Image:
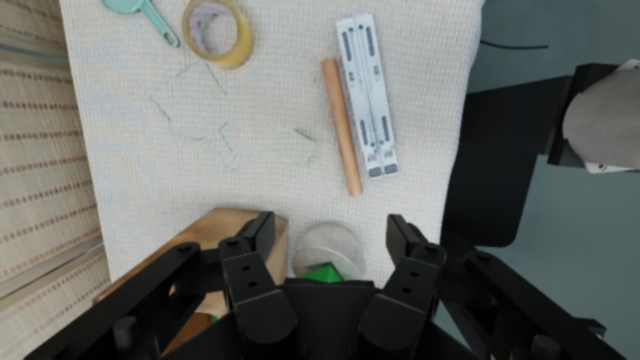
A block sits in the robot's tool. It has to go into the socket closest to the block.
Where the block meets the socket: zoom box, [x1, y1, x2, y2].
[250, 230, 350, 330]
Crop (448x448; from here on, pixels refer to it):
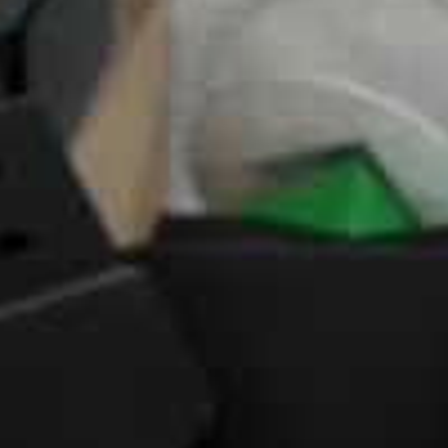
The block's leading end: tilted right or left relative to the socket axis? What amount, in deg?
10° left
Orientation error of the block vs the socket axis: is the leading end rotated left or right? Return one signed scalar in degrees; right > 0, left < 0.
-10
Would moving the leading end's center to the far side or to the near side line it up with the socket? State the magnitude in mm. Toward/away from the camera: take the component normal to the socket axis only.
Hard to tell from this view: somewhere between 14.0 mm to the near side and 1.0 mm to the near side. A closer look or another angle would help.
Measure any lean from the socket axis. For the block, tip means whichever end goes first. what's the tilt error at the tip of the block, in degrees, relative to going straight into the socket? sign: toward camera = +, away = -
-5°
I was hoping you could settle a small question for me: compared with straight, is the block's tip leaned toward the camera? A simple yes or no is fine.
No
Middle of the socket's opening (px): [340, 207]
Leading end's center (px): [335, 231]
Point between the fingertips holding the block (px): [315, 275]
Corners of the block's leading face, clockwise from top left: [231, 204], [357, 158], [440, 260], [315, 299]
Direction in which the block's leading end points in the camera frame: [0.16, -0.46, 0.87]
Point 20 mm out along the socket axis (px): [324, 247]
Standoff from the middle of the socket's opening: 9.4 mm
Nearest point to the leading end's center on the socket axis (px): [333, 226]
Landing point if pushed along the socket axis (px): [342, 213]
